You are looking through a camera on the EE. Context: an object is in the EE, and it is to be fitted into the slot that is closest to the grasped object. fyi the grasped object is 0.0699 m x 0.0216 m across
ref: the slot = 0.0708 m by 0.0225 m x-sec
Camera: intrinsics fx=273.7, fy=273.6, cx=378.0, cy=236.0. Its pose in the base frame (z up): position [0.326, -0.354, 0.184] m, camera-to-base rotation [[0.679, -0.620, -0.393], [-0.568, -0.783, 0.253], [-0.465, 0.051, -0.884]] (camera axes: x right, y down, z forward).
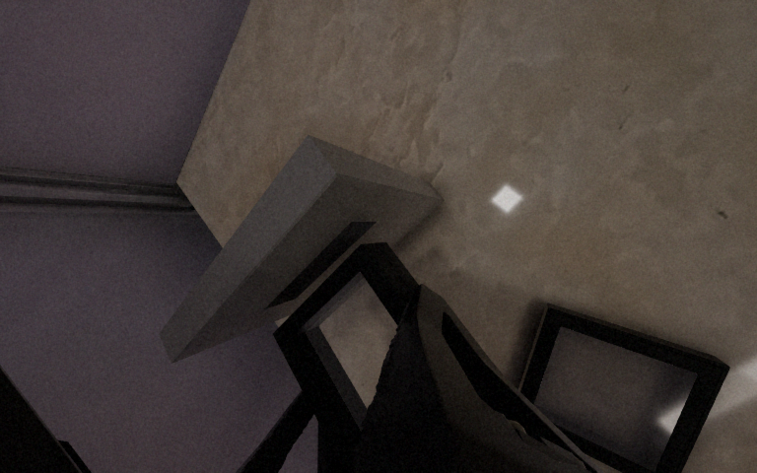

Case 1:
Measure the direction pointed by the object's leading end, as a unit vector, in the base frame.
[-0.04, 1.00, -0.05]
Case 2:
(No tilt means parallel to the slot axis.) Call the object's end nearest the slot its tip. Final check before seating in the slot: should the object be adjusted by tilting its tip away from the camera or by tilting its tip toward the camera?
It should be adjusted by tilting its tip 3° toward the camera.
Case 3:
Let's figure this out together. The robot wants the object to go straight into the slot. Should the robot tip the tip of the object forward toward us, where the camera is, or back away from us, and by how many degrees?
Forward toward us, 3 degrees.
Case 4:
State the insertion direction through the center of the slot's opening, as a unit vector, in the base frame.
[0.00, 1.00, 0.00]
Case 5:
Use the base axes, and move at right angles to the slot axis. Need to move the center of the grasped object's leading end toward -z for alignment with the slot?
Yes
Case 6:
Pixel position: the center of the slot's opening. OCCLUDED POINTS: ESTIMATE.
[318, 266]
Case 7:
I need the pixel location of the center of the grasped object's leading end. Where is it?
[327, 288]
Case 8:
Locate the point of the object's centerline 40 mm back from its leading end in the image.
[374, 364]
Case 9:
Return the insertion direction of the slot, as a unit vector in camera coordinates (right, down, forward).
[-0.57, -0.78, 0.25]
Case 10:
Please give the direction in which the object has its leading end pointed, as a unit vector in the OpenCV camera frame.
[-0.57, -0.76, 0.31]
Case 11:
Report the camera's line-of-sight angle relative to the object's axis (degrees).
75°
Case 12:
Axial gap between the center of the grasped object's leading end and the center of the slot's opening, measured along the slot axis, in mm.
12.3 mm
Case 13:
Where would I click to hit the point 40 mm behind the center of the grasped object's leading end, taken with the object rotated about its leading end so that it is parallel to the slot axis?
[374, 364]
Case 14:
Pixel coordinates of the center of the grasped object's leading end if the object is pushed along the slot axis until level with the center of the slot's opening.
[314, 268]
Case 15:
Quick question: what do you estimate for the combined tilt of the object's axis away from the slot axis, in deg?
3°
